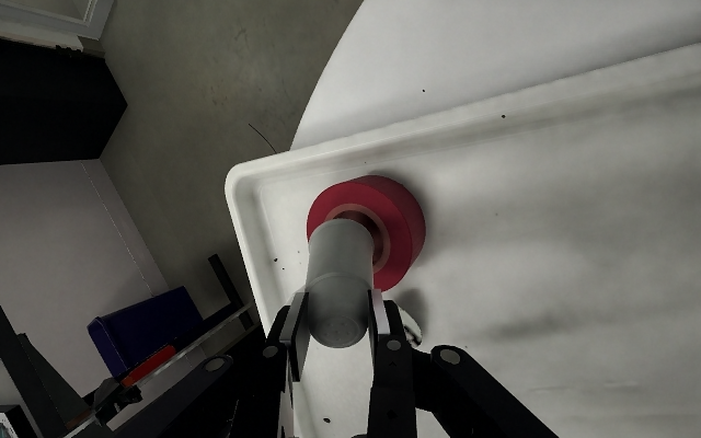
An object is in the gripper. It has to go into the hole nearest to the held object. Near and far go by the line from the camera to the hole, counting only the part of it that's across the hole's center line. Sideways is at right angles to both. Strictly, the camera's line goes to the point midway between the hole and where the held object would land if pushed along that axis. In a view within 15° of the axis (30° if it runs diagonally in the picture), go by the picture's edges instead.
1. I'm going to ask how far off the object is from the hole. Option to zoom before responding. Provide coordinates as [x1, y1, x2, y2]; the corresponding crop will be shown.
[210, 170, 450, 410]
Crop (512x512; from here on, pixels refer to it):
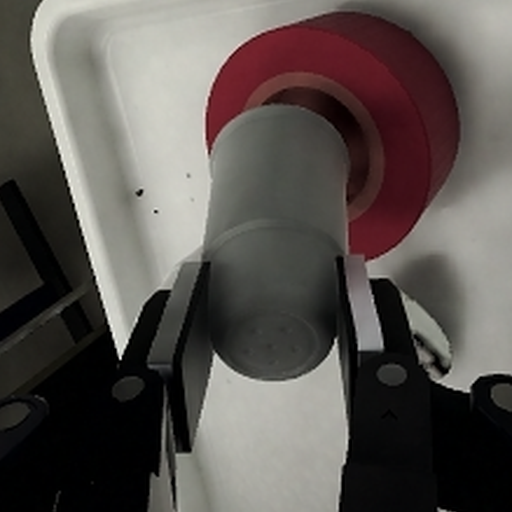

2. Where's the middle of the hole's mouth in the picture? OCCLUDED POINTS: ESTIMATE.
(307, 151)

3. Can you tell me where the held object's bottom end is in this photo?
(279, 164)

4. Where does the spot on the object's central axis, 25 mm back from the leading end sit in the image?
(277, 211)

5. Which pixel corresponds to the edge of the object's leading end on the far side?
(234, 206)

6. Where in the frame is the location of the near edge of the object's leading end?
(328, 120)

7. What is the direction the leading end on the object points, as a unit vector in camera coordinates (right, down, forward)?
[-0.01, -0.45, 0.89]

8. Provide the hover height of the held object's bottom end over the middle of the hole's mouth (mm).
15.7

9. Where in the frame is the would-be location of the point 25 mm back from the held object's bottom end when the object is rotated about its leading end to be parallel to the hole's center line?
(237, 194)

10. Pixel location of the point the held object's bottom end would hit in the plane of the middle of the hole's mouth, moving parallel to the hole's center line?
(301, 149)

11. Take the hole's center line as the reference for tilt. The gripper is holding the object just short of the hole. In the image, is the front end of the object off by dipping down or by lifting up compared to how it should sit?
up

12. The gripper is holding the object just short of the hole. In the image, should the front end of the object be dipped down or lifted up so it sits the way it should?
down

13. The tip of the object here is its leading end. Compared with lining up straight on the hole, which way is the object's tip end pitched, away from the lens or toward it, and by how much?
Away from the lens, 16°

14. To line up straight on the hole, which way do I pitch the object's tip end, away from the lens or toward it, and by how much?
Toward the lens, 16°

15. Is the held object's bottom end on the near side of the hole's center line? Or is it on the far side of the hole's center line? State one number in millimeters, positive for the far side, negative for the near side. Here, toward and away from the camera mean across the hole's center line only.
1.2
